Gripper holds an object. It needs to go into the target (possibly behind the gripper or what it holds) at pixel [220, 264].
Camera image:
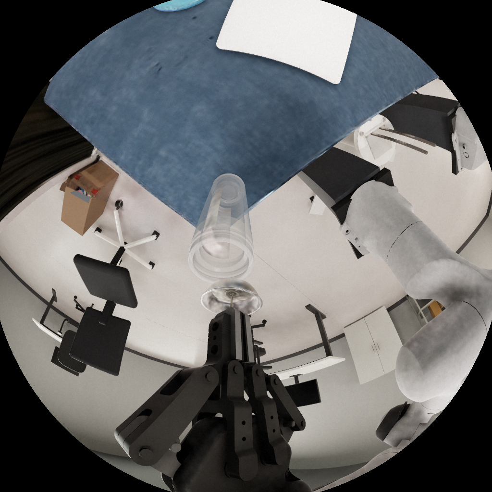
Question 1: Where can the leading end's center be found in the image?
[232, 288]
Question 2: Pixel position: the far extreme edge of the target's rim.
[220, 282]
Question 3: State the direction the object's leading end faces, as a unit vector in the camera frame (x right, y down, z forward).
[0.01, -0.69, 0.73]
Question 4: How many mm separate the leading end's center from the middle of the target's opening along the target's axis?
29 mm
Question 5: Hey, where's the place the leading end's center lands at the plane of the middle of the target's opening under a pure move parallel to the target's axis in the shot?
[232, 263]
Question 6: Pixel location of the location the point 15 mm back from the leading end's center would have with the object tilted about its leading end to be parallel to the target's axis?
[232, 304]
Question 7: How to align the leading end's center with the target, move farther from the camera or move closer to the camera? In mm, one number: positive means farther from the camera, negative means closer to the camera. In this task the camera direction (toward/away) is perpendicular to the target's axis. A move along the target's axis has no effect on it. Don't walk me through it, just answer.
3
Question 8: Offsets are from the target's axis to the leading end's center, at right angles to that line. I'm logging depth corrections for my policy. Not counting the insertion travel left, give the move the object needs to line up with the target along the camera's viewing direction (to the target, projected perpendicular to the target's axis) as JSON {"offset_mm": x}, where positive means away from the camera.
{"offset_mm": 3}
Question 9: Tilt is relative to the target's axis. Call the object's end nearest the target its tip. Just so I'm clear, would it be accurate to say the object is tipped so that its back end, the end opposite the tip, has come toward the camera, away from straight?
No
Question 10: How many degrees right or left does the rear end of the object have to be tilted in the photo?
4° right.
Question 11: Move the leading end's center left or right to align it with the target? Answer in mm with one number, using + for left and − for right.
11
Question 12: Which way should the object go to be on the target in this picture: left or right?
left
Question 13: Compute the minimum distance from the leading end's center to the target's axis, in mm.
11 mm
